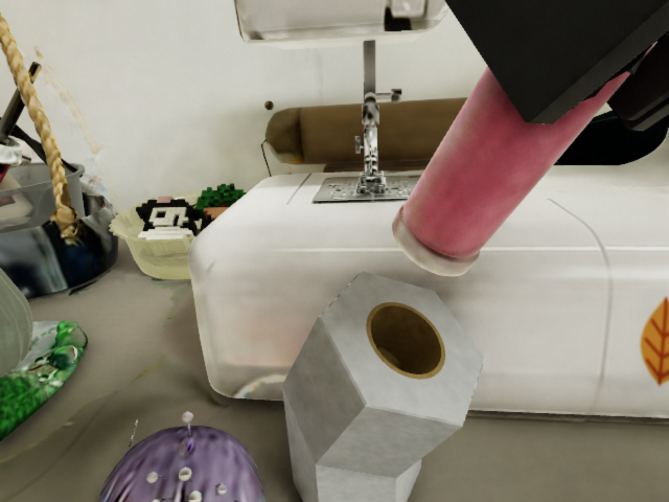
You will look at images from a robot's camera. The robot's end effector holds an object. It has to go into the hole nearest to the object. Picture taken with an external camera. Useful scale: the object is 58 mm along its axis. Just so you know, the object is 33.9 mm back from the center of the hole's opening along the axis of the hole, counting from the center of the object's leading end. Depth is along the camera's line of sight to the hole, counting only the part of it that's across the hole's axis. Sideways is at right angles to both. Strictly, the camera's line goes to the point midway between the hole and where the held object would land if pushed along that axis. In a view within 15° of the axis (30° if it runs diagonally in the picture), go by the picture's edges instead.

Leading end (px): (430, 242)
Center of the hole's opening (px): (406, 337)
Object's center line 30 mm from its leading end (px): (511, 130)
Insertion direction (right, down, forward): [-0.34, 0.70, 0.63]
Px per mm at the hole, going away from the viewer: 2.4
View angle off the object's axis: 57°
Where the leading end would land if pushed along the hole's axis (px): (373, 326)
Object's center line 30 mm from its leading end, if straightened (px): (509, 128)

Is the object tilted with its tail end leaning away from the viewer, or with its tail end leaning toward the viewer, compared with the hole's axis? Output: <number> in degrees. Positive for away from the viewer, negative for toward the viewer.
-2

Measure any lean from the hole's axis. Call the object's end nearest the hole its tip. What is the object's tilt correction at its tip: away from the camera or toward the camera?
The tip needs 2° toward the camera.

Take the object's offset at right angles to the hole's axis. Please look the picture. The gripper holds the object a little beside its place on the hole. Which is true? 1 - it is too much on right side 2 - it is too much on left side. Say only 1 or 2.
2

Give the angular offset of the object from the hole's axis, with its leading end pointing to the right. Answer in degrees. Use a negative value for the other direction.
-1

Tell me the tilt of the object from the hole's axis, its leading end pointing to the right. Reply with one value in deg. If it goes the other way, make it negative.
-1
